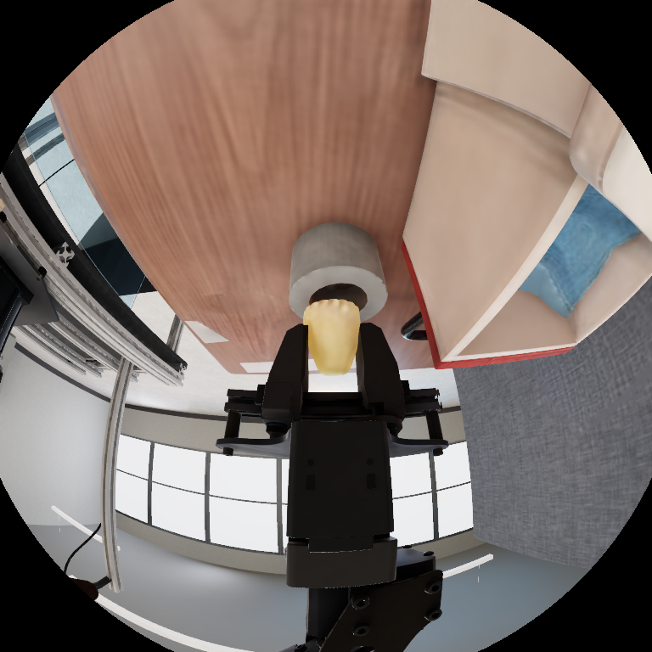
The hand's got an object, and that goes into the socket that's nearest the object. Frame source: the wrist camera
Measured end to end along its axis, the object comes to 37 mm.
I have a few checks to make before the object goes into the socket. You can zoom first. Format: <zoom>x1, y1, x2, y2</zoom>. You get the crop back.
<zoom>260, 270, 390, 400</zoom>
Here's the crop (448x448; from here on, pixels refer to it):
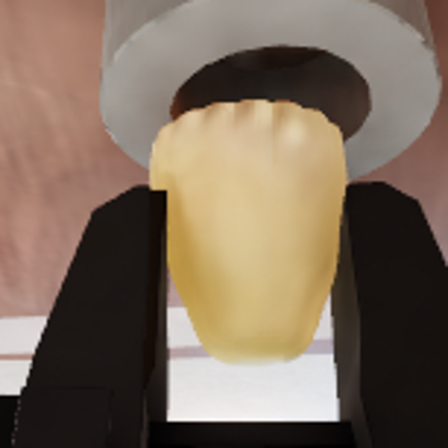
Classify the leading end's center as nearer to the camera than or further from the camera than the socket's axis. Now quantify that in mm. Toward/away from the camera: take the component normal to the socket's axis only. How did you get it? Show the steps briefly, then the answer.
Leading end at x=248, y=143, socket at x=271, y=109
Gap along the axis ≈ 4.1 mm
Pushed straight in, it lands at x=247, y=123
Its miss has a component of 12.4 px further from the camera
Scale that way ≈ 3.54 px/mm
Offset = 12.4 / 3.54 = 3.5 mm
Answer: 3.5 mm further
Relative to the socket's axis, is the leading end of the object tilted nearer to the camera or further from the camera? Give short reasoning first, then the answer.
Leading end at x=248, y=143
30 mm back along its center line: x=252, y=317
If it were straight, that would be at x=256, y=311
The difference has a component of 7.6 px further from the camera
At about 2.59 px/mm, that's 7.6 / 2.59 = 2.9 mm
Its tail end leans asin(2.9 / 30) = 6° that way, so its leading end points nearer to the camera
Answer: Nearer
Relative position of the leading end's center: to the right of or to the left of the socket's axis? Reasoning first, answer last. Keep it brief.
Leading end at x=248, y=143, socket at x=271, y=109
Gap along the axis ≈ 4.1 mm
Pushed straight in, it lands at x=247, y=123
Its miss has a component of 25.3 px to the left
Scale that way ≈ 6.01 px/mm
Offset = 25.3 / 6.01 = 4.2 mm
Answer: Left
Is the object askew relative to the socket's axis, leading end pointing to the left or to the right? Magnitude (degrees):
1° right
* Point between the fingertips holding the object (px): x=251, y=223
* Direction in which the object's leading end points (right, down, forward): [-0.01, -0.90, 0.43]
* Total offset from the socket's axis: 5.5 mm
